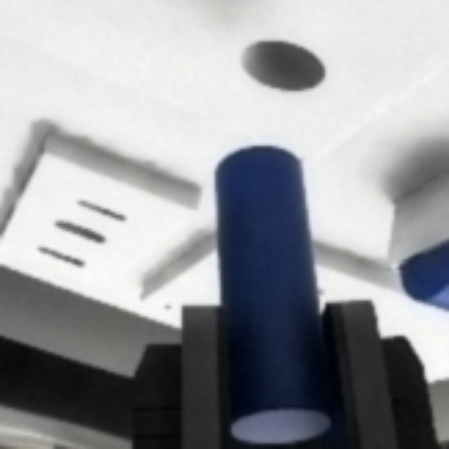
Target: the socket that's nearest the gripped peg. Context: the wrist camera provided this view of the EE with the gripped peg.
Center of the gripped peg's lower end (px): (258, 171)
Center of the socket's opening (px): (282, 67)
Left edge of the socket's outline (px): (240, 57)
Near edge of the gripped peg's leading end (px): (262, 143)
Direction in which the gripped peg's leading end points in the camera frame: [-0.07, -0.71, 0.70]
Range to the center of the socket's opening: 16.4 cm
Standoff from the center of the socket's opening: 23.1 mm
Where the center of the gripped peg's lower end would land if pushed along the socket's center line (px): (282, 67)

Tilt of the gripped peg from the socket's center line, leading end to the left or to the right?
Left

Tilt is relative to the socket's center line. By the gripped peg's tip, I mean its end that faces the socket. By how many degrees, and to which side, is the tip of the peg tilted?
14.0° to the left

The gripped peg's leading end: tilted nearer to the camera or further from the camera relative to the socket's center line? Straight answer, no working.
Further

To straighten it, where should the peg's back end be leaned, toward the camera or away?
It should be leaned away from the camera.

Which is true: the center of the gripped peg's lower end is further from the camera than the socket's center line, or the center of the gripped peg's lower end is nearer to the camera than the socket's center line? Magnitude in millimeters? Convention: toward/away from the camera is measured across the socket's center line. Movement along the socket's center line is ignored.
Further, 0.2 mm
